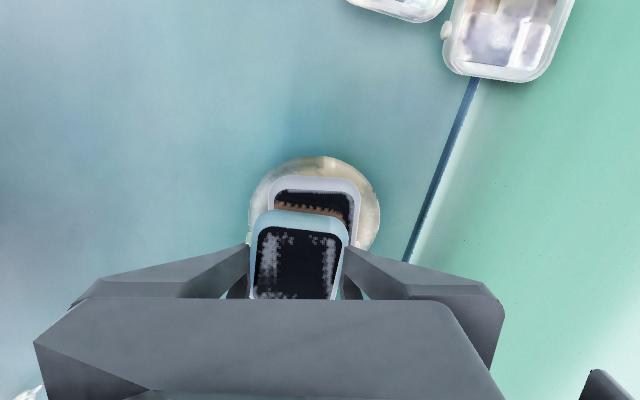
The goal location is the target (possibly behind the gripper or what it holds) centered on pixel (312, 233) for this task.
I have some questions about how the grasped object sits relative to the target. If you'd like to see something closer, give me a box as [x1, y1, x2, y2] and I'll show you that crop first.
[190, 140, 390, 340]
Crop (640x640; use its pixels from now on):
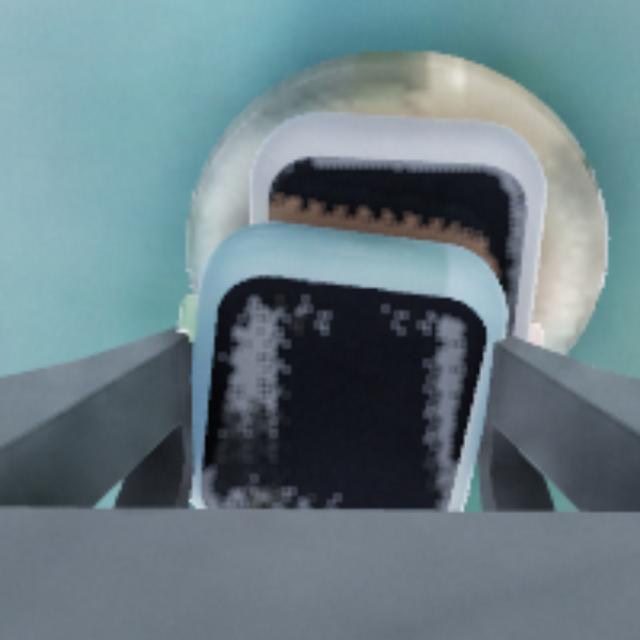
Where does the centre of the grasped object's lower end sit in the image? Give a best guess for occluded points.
(341, 373)
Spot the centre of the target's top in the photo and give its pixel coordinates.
(393, 300)
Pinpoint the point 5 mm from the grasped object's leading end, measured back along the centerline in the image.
(339, 398)
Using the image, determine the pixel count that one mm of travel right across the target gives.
7.9
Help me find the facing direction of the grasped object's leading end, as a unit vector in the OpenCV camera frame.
[-0.02, -0.46, 0.89]
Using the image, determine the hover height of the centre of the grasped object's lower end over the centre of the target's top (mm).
2
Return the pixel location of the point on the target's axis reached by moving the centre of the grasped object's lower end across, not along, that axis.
(393, 307)
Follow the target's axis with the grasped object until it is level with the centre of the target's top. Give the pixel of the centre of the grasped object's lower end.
(341, 366)
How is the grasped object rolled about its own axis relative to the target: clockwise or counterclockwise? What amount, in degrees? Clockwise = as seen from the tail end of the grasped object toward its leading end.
6° clockwise
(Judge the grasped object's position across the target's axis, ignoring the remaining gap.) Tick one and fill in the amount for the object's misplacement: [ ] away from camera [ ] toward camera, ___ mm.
Away from camera, 10 mm
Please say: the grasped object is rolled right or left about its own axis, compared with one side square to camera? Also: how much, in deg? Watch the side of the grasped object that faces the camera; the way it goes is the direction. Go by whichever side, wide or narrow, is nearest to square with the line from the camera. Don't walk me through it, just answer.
5° right
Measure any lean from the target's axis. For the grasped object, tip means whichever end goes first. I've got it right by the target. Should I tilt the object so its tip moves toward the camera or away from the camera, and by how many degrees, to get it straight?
Tip away from the camera, 2°
